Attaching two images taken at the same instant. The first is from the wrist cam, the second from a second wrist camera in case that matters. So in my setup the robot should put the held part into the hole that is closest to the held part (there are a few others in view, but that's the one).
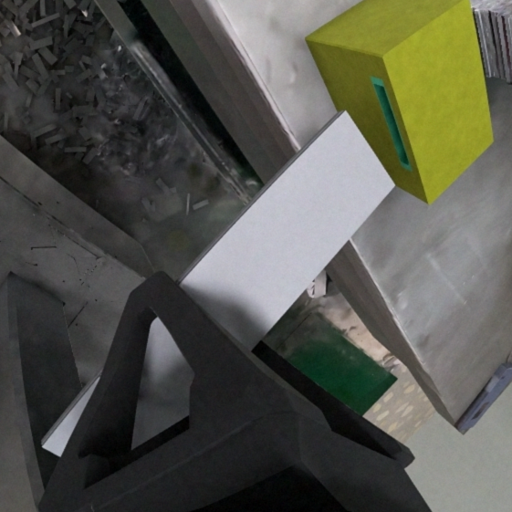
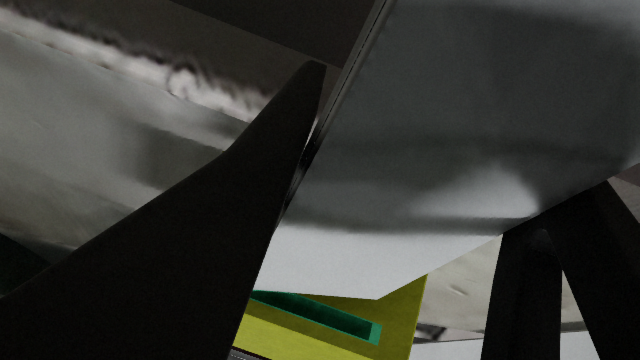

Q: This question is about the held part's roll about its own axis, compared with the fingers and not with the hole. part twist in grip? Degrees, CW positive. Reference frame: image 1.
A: -13°
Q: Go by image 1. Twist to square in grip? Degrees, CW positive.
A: +13°
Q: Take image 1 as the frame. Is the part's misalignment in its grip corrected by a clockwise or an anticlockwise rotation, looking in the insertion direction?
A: Clockwise
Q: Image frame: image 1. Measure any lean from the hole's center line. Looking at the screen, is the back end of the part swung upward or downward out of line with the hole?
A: downward
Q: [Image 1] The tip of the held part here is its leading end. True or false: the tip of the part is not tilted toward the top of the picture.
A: False
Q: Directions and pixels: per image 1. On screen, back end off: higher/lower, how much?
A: Lower, 6°
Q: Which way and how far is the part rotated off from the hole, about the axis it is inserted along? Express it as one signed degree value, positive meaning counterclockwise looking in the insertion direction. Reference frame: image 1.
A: +15°
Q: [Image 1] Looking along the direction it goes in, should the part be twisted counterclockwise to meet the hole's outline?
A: No.
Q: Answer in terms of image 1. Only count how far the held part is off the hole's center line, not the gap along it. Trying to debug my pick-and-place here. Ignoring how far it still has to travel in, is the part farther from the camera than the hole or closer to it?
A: Farther
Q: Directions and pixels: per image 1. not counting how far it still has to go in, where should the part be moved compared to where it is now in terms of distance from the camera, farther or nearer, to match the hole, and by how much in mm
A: nearer, 4 mm
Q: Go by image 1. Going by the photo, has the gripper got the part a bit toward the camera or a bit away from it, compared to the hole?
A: A bit away from the camera, 4 mm.
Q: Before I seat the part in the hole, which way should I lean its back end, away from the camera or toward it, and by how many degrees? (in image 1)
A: Away from the camera, by 3 degrees.
